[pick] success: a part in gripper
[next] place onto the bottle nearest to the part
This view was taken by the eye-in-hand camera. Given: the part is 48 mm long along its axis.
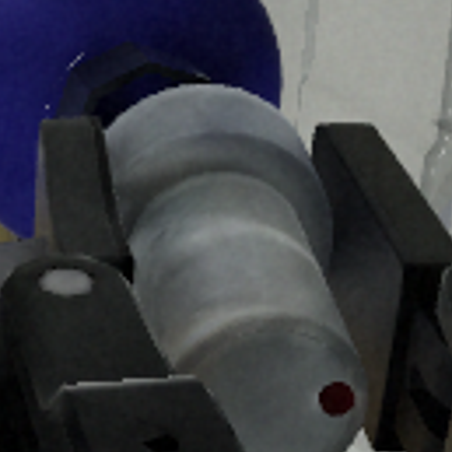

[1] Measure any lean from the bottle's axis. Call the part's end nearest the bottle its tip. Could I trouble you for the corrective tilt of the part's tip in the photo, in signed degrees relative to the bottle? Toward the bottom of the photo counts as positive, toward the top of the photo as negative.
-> +5°

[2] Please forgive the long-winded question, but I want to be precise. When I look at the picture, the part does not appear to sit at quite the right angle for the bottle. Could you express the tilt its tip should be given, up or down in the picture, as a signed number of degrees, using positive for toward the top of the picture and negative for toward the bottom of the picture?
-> -5°

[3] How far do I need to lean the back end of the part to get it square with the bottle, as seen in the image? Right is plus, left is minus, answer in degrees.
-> 6°

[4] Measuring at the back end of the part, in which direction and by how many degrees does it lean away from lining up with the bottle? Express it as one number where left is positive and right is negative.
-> +6°

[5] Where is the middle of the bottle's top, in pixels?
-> (151,144)

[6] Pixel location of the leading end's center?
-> (195,191)

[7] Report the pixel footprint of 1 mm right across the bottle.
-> 7.3

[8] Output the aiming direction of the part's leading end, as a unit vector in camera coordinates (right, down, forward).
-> [-0.04, -0.39, 0.92]

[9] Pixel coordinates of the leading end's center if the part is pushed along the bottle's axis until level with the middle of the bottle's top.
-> (154,144)
